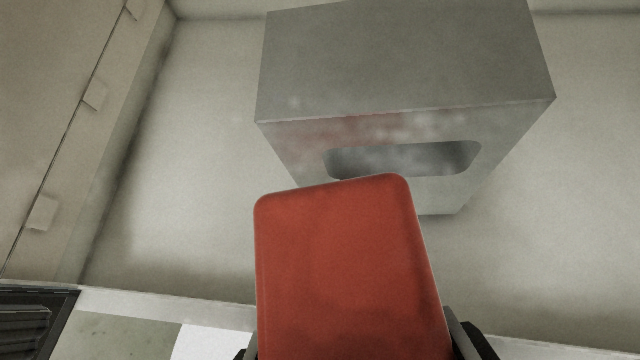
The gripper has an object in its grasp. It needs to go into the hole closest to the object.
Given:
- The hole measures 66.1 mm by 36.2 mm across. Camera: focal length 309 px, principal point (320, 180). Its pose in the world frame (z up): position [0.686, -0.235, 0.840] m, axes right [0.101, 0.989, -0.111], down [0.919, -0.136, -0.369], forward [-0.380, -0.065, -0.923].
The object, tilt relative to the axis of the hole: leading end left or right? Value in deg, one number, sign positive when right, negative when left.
-8.8
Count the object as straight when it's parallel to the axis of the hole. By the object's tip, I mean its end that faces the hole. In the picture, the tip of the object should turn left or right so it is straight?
right
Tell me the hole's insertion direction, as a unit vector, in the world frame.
[-0.99, 0.13, 0.00]
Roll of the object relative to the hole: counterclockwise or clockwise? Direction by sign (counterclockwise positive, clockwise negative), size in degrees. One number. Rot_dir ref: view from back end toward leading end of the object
-1.1
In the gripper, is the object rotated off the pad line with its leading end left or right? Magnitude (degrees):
1.3 deg left
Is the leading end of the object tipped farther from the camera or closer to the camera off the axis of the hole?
Farther
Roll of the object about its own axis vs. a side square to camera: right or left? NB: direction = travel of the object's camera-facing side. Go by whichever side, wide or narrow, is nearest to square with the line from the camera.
Left
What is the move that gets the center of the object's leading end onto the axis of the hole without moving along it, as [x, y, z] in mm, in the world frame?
[3.8, 30.0, -0.4]
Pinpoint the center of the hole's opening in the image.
(396, 162)
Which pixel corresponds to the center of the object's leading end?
(330, 192)
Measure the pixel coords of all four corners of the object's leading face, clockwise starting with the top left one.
(257, 192), (397, 167), (392, 193), (276, 213)
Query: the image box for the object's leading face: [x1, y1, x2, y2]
[257, 167, 397, 213]
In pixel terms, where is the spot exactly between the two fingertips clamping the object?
(352, 324)
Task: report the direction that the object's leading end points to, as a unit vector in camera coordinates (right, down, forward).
[-0.12, -0.90, 0.43]
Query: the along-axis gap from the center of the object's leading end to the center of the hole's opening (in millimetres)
14.0
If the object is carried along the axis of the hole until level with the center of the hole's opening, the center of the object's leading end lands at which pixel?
(330, 164)
